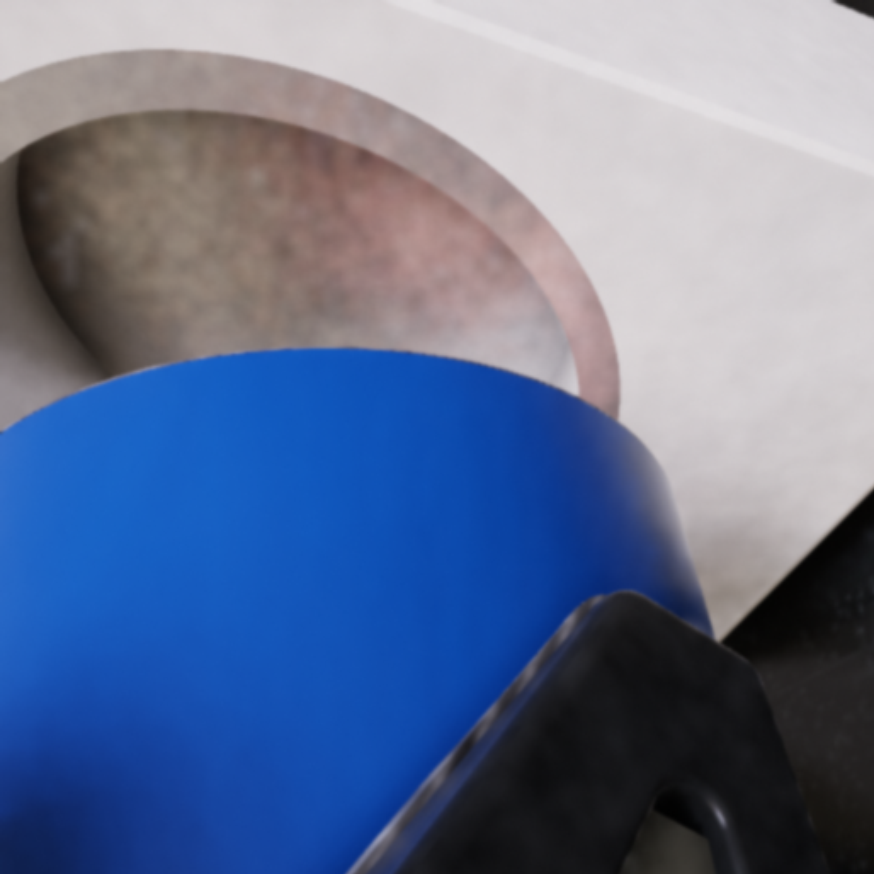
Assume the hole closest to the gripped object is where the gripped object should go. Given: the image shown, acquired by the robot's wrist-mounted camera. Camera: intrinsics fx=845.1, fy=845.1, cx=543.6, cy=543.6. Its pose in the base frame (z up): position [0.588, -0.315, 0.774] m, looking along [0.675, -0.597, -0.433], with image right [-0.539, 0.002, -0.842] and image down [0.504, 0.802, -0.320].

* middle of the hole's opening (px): (282, 409)
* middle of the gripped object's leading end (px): (342, 584)
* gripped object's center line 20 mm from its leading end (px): (350, 741)
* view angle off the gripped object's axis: 62 degrees
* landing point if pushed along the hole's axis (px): (371, 415)
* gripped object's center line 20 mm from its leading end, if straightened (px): (317, 736)

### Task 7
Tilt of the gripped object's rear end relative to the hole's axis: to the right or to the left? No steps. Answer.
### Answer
right

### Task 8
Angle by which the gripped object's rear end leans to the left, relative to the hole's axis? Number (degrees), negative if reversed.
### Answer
-11

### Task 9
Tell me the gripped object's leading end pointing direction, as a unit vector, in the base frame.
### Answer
[-0.02, -0.98, 0.20]

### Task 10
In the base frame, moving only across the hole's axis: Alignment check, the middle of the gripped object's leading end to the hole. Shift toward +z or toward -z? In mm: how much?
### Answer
11.2 mm +z

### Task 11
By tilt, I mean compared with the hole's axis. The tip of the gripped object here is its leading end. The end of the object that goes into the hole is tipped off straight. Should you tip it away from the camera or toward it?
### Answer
away

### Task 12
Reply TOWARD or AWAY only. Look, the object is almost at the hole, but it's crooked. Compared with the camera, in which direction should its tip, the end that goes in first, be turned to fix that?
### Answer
AWAY

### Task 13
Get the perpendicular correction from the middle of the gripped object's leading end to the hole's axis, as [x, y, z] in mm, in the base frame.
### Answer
[5.6, 0.0, 11.2]
